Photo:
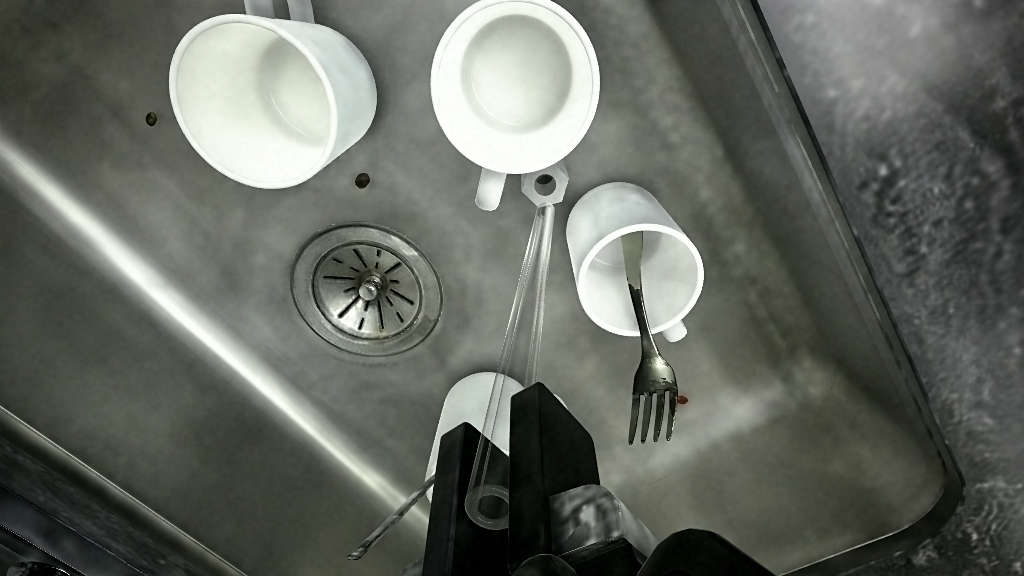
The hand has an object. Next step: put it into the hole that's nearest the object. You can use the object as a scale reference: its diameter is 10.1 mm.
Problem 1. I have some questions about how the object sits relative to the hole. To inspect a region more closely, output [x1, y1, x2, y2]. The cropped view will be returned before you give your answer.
[520, 160, 620, 260]
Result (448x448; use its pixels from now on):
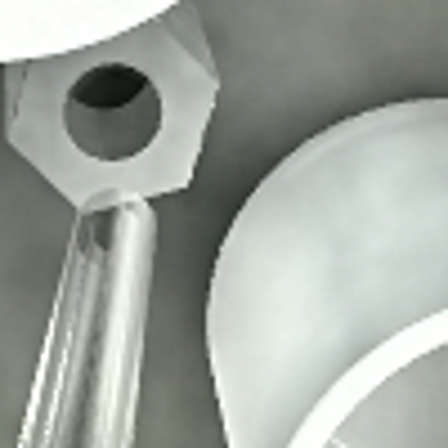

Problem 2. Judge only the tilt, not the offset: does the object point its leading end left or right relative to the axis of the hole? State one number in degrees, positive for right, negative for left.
4

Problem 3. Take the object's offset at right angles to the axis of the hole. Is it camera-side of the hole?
No.

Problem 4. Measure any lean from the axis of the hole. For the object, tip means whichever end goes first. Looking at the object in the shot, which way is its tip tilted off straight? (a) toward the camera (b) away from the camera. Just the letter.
b

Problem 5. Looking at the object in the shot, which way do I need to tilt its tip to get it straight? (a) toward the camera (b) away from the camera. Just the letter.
a

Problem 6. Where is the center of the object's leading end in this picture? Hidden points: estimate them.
[115, 229]

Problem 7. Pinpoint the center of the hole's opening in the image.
[112, 112]

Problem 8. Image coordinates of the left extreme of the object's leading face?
[74, 235]

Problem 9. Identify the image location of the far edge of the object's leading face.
[121, 269]

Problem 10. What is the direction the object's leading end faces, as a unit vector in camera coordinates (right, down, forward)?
[0.11, -0.39, 0.92]

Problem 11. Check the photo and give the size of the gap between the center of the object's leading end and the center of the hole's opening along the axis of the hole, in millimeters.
24.5

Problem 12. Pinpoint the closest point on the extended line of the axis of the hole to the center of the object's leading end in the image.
[121, 167]

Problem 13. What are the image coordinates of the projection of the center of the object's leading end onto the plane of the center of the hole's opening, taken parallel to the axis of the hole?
[107, 171]
